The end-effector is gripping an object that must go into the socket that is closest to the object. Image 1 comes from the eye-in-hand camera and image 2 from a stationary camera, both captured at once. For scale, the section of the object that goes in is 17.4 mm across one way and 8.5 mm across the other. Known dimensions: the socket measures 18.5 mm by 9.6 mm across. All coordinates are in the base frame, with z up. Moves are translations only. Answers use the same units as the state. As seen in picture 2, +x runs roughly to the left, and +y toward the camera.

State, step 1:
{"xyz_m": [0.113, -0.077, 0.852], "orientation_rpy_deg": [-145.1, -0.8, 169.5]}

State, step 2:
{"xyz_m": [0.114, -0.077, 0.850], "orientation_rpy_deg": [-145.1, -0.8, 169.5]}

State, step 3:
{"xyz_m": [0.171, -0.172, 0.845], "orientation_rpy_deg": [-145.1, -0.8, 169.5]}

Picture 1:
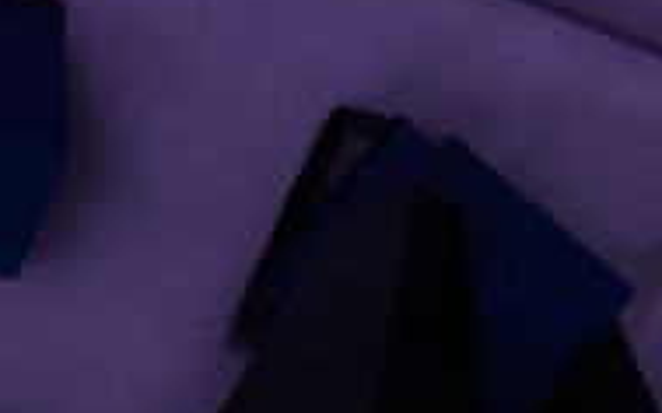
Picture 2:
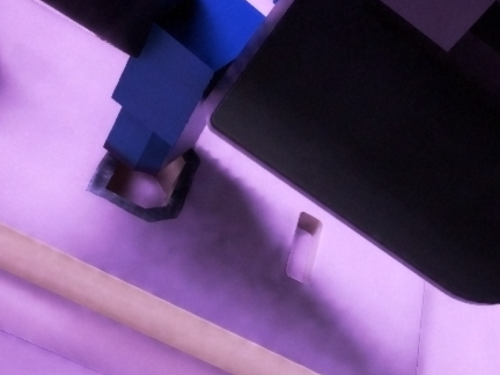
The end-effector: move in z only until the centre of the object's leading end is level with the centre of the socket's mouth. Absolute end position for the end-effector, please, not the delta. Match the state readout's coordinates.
[0.171, -0.172, 0.842]

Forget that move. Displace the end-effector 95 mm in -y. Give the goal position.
[0.171, -0.267, 0.845]
